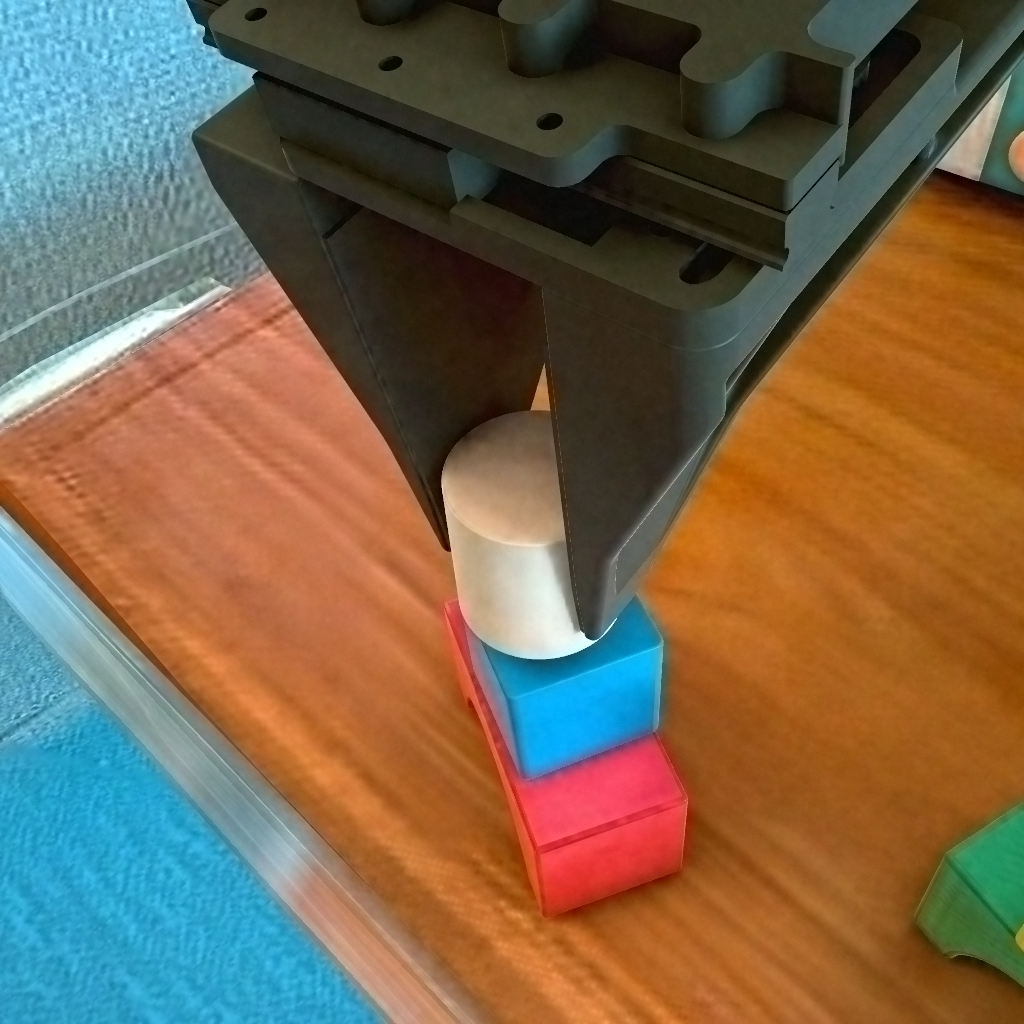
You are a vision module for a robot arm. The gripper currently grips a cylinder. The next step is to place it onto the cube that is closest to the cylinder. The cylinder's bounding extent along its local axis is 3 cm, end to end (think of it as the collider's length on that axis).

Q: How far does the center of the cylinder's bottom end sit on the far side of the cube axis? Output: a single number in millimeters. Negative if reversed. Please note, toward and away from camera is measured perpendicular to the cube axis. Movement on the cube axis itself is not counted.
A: -2.1

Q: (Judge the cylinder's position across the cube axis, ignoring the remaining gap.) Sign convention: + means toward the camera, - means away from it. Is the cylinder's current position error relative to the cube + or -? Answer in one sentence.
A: The error is +.

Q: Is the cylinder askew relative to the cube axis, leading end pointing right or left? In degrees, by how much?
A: 1° left

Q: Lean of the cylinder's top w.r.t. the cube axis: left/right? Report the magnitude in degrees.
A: 1° right

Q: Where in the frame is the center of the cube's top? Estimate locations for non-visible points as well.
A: (556, 610)

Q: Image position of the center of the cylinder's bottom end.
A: (541, 591)

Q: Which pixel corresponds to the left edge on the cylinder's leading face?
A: (458, 597)

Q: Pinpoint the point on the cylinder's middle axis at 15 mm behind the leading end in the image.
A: (537, 535)

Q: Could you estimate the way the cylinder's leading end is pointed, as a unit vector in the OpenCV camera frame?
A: [0.06, 0.66, 0.75]

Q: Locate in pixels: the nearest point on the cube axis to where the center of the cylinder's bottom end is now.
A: (554, 581)

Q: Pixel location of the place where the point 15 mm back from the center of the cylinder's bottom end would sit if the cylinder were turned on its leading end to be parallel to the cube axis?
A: (536, 535)

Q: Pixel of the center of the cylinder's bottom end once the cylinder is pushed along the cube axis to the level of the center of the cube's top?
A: (543, 620)
